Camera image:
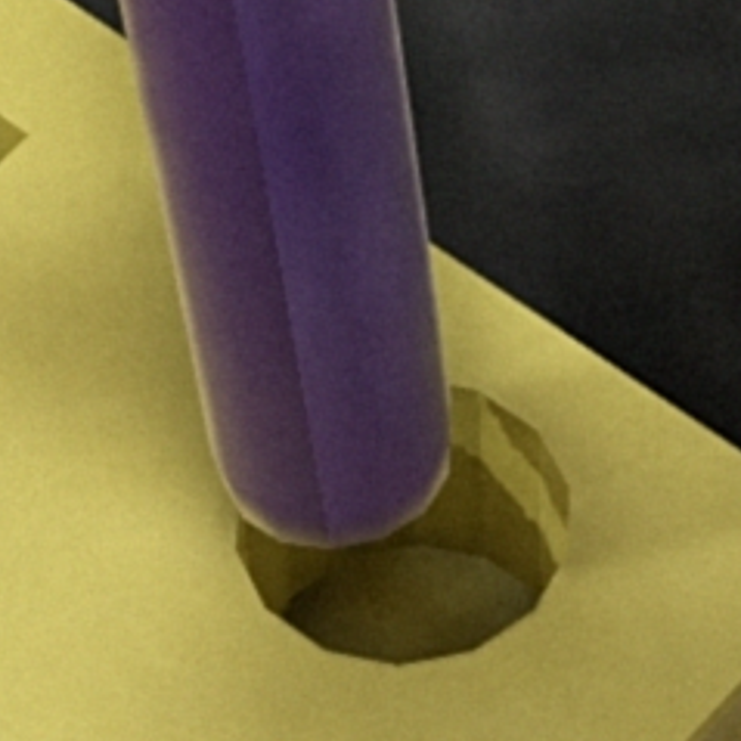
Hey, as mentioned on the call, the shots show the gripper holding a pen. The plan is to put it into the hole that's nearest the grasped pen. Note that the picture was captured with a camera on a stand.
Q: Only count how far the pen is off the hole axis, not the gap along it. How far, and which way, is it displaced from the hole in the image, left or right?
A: 2.9 mm left
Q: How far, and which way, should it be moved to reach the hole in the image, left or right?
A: 2.9 mm right
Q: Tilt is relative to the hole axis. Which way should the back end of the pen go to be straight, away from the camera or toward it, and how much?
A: Toward the camera, 7 degrees.
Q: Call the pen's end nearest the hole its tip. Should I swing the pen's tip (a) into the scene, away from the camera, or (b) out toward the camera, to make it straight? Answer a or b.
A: a
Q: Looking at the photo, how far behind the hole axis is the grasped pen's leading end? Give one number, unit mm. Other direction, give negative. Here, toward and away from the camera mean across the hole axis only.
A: -0.1
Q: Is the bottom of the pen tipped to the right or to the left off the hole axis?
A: right
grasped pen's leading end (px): (339, 481)
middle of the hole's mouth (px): (402, 518)
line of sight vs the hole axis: 32 deg
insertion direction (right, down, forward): [0.03, 0.50, 0.86]
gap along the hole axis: 3.9 mm
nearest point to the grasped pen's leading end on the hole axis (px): (400, 475)
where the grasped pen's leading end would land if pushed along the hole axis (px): (343, 524)
